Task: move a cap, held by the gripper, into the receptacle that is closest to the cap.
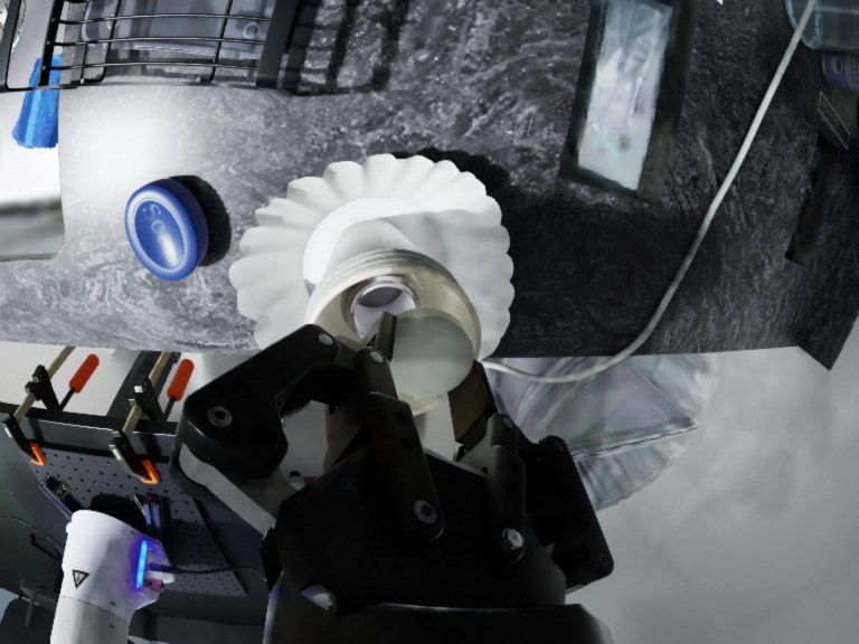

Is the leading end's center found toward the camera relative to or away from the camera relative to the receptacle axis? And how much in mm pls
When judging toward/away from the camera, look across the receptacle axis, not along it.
toward, 1 mm
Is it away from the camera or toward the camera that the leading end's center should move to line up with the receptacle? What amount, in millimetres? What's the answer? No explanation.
away, 1 mm
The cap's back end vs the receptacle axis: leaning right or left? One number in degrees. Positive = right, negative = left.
-12
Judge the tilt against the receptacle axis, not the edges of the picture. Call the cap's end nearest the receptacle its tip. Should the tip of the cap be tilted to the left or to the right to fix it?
The tip should be tilted to the left.
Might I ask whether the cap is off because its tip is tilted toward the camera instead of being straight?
No
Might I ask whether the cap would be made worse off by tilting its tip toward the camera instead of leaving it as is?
No
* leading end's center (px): (424,349)
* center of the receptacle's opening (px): (394,353)
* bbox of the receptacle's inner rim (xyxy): [308, 273, 475, 415]
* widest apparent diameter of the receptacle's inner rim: 169 px
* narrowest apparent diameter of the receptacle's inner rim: 139 px
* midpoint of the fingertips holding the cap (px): (422,351)
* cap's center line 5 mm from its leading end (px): (424,356)
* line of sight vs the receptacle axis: 36°
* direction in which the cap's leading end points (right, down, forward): [-0.02, -0.50, 0.87]
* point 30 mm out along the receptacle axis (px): (405,394)
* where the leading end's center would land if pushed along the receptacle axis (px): (421,342)
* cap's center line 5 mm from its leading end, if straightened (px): (426,356)
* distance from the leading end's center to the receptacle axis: 13 mm
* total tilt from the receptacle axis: 12°
